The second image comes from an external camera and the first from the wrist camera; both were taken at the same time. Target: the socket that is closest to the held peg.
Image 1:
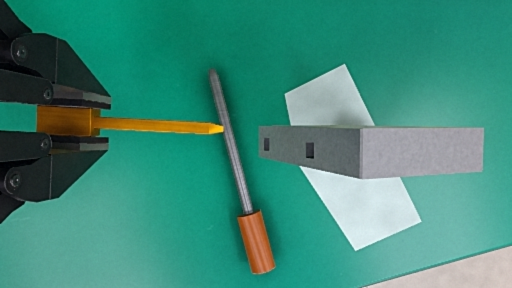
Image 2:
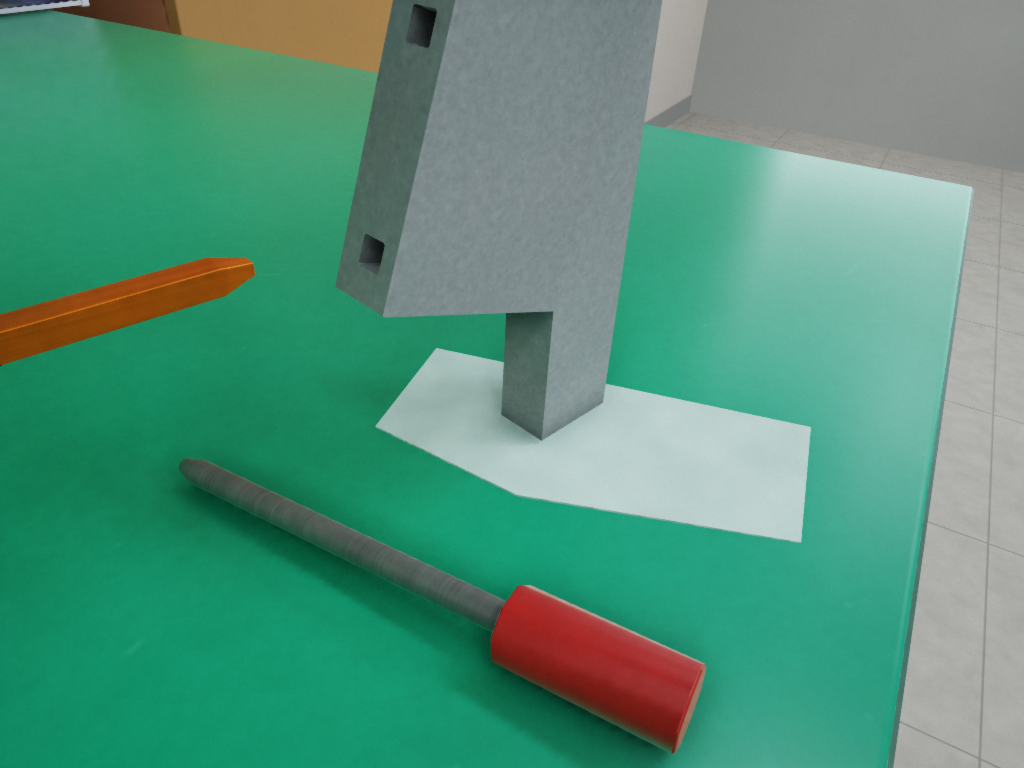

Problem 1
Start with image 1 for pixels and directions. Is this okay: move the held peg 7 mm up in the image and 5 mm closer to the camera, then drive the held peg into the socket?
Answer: No. That move goes the wrong way. Tilt the held peg's tail end 4° down in the image and 19° closer to the camera, pivoting on its leading end. Move the held peg 7 mm down in the image and 5 mm closer to the camera. Then slide it straight in.
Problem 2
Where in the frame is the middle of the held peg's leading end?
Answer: [223, 128]
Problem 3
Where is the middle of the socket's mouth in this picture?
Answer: [266, 144]
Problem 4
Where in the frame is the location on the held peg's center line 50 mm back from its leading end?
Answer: [105, 122]
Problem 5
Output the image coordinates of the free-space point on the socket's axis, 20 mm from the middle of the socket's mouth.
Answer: [223, 145]
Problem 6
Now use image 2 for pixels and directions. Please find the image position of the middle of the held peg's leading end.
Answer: [251, 266]
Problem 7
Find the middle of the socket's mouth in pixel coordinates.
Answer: [371, 254]
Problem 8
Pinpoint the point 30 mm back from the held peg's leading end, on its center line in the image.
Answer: [49, 325]
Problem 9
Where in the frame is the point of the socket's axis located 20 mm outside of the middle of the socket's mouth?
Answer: [268, 249]
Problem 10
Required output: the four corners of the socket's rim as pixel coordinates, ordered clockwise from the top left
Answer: [364, 233], [385, 243], [378, 275], [358, 264]
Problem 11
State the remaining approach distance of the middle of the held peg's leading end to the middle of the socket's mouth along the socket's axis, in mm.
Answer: 18 mm
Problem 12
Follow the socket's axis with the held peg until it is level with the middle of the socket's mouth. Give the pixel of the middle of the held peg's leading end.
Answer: [342, 268]
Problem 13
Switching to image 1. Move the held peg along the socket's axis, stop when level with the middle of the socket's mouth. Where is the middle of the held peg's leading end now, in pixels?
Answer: [262, 128]
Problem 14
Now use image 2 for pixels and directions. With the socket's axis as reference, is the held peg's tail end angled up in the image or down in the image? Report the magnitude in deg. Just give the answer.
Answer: Down, 17°
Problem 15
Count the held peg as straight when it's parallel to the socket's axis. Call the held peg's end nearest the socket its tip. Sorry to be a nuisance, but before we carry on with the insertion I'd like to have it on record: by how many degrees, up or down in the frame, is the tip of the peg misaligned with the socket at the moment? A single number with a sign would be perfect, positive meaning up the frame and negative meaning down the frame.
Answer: +17°
